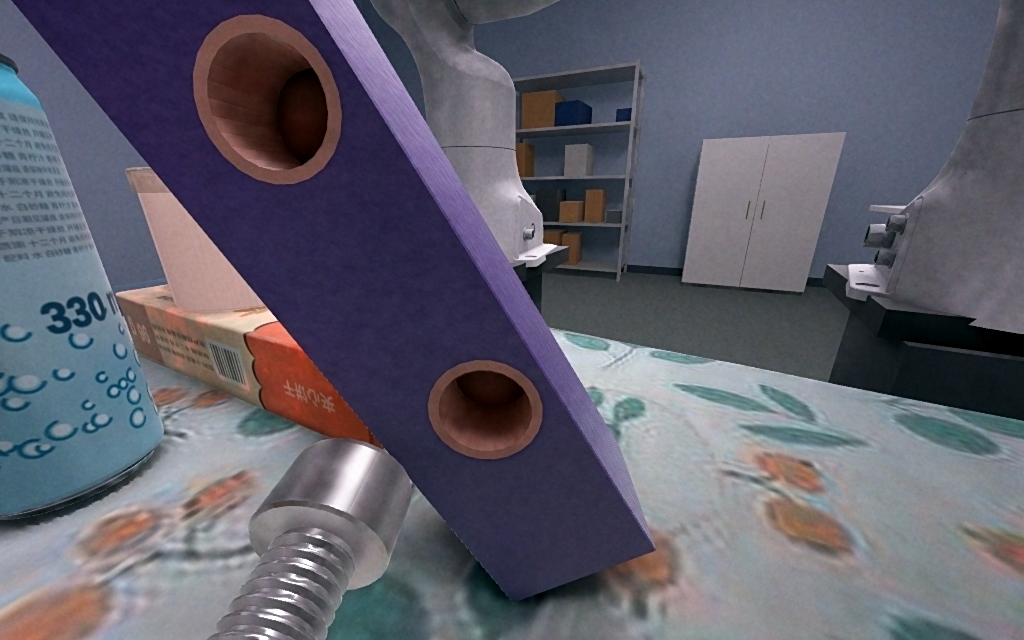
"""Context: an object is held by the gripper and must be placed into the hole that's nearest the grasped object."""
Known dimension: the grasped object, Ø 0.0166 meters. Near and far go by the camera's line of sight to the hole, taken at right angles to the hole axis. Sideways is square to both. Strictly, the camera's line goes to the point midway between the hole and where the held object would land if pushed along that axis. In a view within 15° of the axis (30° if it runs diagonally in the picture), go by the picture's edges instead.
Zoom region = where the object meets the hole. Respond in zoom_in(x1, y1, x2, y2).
zoom_in(220, 190, 670, 640)
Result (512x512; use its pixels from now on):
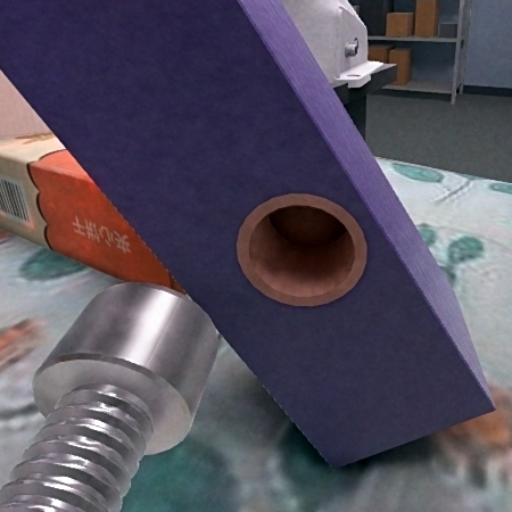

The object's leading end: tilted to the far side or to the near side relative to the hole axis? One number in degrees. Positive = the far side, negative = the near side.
-7

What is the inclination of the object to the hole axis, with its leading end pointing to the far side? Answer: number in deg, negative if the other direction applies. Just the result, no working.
-7

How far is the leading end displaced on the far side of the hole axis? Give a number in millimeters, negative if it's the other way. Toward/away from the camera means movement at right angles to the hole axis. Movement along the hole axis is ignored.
-1.6

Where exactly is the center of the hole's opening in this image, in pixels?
(301, 252)

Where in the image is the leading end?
(154, 329)

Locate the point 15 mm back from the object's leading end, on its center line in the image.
(82, 462)

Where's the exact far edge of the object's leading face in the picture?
(144, 368)

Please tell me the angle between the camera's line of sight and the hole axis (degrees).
34°

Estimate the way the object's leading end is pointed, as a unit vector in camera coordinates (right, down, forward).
[0.07, -0.44, 0.89]

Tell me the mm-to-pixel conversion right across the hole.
5.1

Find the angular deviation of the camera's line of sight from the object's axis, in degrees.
55°

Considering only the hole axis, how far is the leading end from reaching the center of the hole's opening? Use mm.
28.8 mm

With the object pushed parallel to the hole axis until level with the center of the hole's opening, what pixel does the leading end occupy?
(222, 216)

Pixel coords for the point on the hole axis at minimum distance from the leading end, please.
(276, 379)
